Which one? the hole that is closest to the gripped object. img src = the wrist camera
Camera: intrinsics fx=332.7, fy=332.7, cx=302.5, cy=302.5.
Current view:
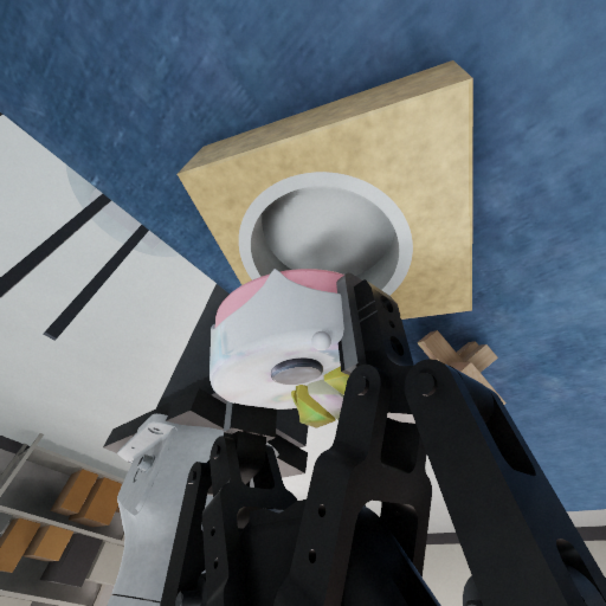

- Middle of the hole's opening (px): (322, 257)
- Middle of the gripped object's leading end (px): (295, 316)
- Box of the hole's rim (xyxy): [250, 186, 398, 309]
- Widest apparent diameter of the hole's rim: 149 px
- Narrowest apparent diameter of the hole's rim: 122 px
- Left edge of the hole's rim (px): (250, 244)
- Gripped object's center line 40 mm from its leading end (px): (307, 408)
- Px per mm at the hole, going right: 2.1
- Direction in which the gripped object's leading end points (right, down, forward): [-0.12, -0.82, 0.55]
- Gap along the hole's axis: 33 mm
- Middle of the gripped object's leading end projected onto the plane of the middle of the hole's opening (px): (305, 269)

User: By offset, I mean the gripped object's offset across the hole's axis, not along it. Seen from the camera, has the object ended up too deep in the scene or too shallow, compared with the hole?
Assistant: Too deep

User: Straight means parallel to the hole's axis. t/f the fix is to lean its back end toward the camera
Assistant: true

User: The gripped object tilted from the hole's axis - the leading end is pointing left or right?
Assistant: Left
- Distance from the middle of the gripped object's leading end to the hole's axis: 12 mm
